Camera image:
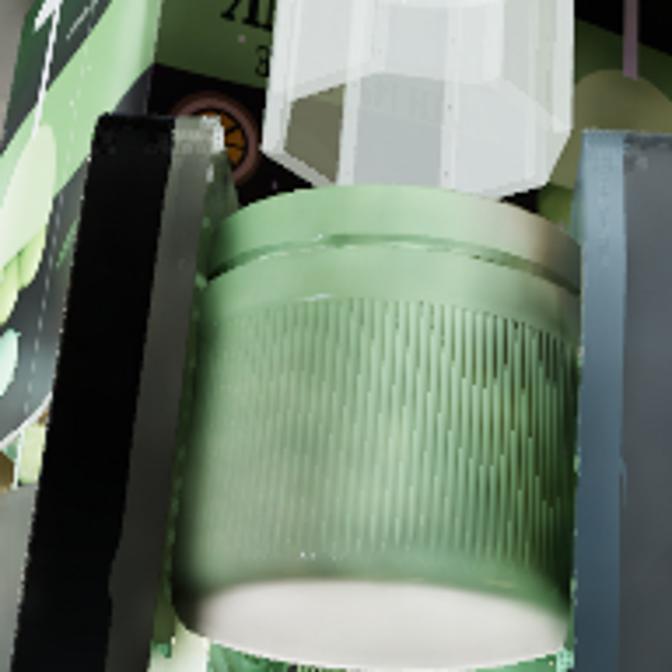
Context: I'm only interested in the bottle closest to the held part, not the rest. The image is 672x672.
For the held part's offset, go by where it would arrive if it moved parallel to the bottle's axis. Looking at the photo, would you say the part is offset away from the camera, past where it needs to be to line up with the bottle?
Yes
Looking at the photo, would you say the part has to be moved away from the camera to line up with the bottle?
No
